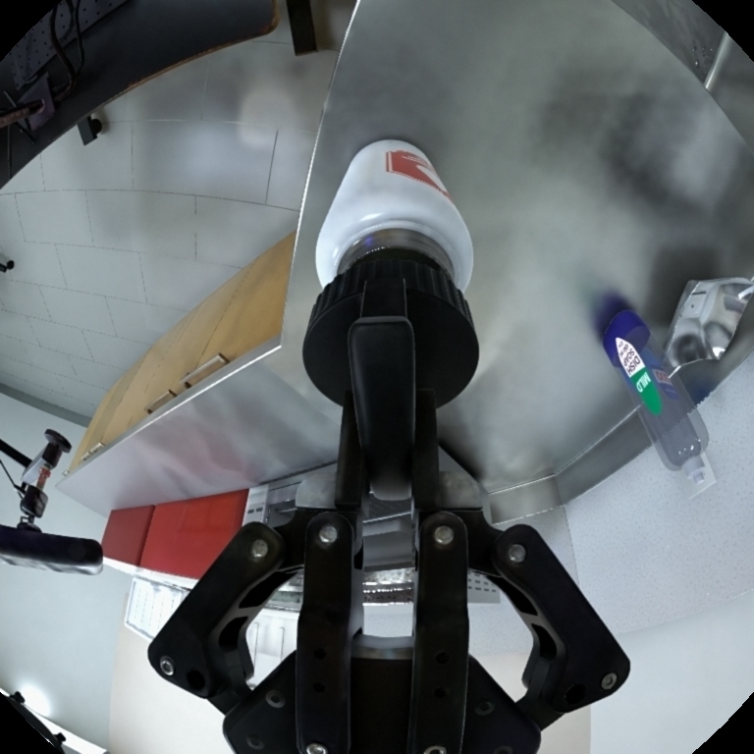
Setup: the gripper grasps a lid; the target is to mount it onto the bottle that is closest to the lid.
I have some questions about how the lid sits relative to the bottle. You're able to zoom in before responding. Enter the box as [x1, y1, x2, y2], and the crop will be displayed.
[130, 130, 520, 520]
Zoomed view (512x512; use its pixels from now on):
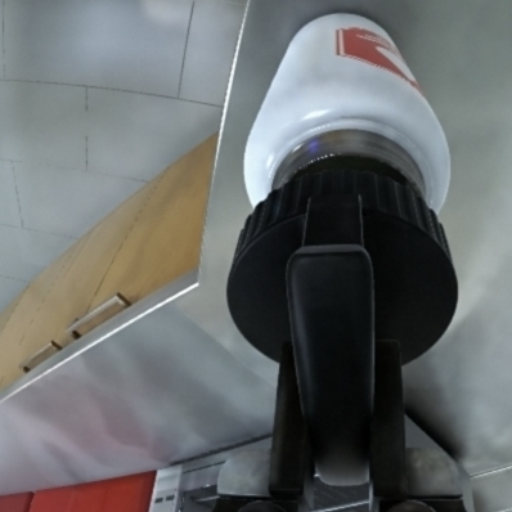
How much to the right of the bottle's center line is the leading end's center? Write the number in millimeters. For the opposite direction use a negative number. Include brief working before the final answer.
Leading end at (342, 263), bottle at (349, 222)
Gap along the axis ≈ 23.6 mm
Pushed straight on, it lands at (342, 222)
Its miss has a component of 7.4 px to the left
Scale that way ≈ 2.74 px/mm
Offset = 7.4 / 2.74 = 2.7 mm
So: -2.7
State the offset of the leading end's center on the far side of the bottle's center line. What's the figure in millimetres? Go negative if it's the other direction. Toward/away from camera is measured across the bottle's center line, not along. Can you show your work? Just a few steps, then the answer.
Leading end at (342, 263), bottle at (349, 222)
Gap along the axis ≈ 23.6 mm
Pushed straight on, it lands at (342, 222)
Its miss has a component of 0.3 px further from the camera
Scale that way ≈ 2.24 px/mm
Offset = 0.3 / 2.24 = 0.1 mm
So: 0.1
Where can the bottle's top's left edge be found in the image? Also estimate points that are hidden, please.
(271, 225)
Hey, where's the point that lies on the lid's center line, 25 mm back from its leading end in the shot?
(342, 318)
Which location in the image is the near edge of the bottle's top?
(347, 151)
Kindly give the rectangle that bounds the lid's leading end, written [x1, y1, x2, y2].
[237, 167, 447, 334]
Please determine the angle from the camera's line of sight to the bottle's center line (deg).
34
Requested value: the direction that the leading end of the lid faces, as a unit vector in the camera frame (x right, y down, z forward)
[0.03, -0.72, 0.69]
